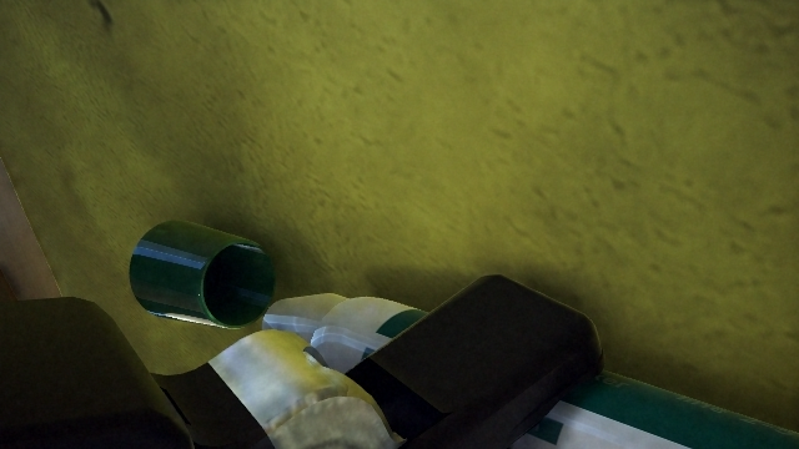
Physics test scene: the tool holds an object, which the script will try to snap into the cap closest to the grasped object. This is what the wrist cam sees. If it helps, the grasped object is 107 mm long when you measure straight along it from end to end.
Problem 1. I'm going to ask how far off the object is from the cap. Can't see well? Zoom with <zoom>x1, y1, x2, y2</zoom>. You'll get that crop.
<zoom>150, 140, 410, 400</zoom>
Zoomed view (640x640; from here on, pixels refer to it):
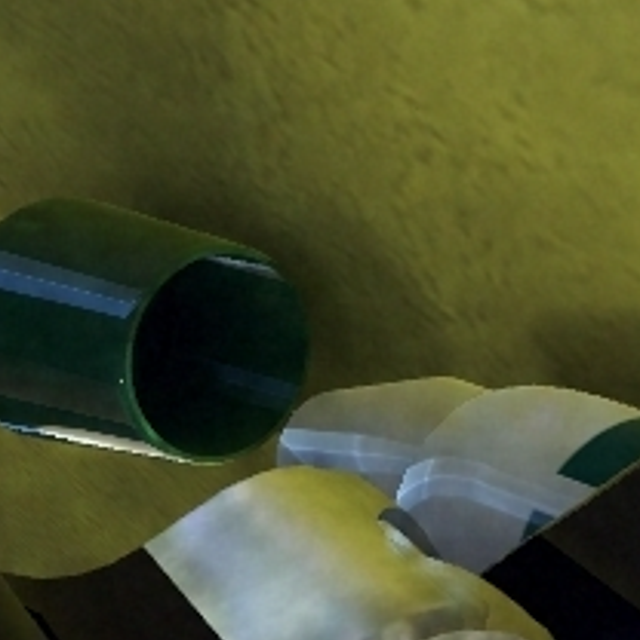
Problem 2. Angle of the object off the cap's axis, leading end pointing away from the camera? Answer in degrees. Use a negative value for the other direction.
-3
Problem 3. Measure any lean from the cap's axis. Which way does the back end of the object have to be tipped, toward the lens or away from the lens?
Toward the lens
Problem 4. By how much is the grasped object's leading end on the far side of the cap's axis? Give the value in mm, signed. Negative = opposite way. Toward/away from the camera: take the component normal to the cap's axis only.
0
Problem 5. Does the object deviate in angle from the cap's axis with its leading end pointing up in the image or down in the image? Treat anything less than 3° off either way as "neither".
Up
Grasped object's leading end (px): (325, 450)
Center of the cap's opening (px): (221, 355)
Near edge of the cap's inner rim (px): (135, 332)
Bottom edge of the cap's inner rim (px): (193, 456)
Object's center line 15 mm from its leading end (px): (476, 509)
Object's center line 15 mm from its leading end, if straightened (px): (471, 490)
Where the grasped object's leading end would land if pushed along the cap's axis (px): (199, 415)
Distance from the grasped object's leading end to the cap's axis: 4 mm
